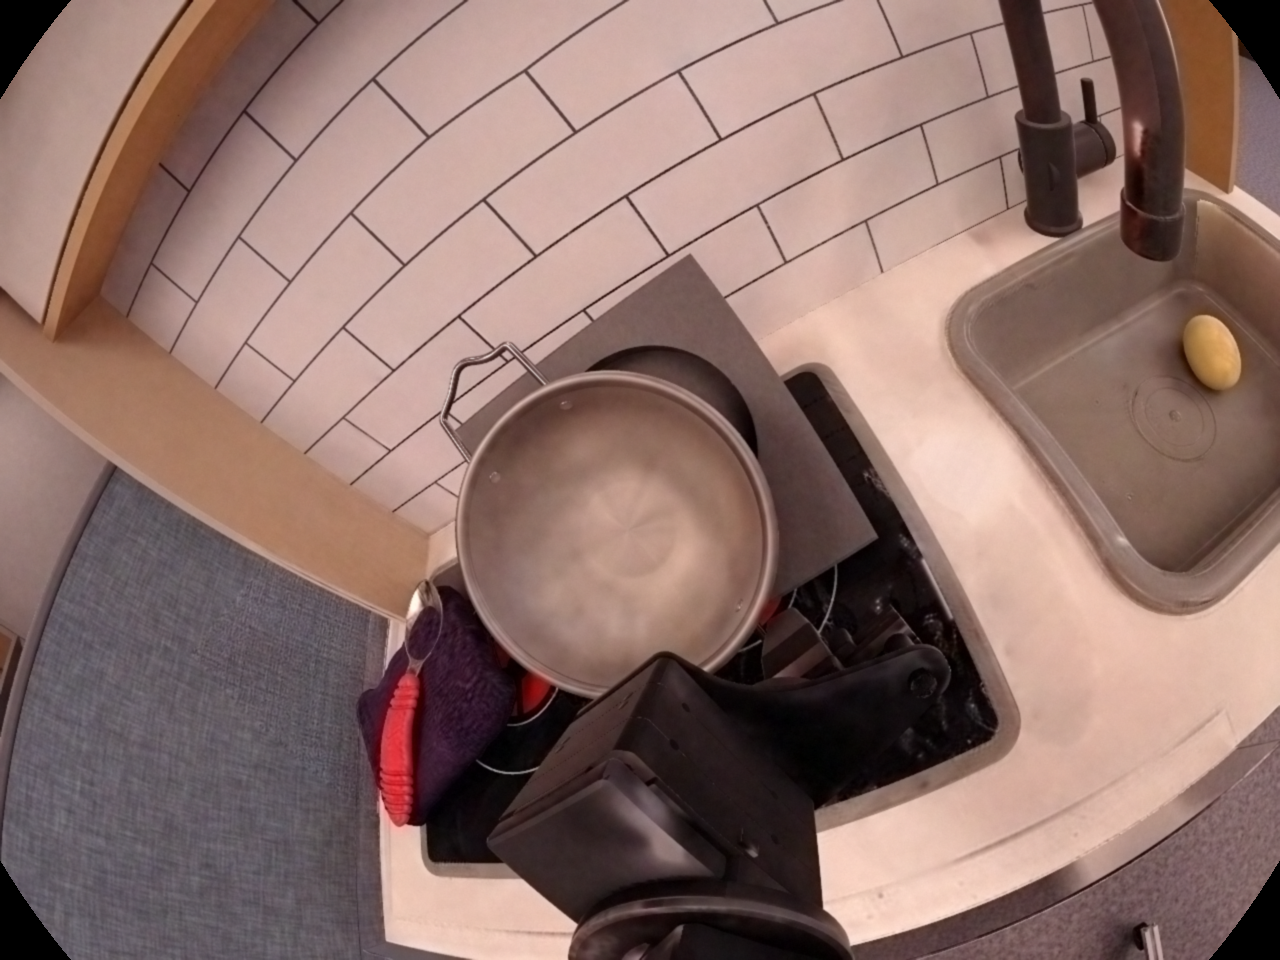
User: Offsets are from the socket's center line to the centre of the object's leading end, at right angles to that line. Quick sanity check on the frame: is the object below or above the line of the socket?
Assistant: Below

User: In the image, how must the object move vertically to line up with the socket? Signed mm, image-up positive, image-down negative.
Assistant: +26.3 mm

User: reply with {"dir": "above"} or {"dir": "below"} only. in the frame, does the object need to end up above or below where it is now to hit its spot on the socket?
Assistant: {"dir": "above"}

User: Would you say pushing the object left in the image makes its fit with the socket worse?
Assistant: Yes
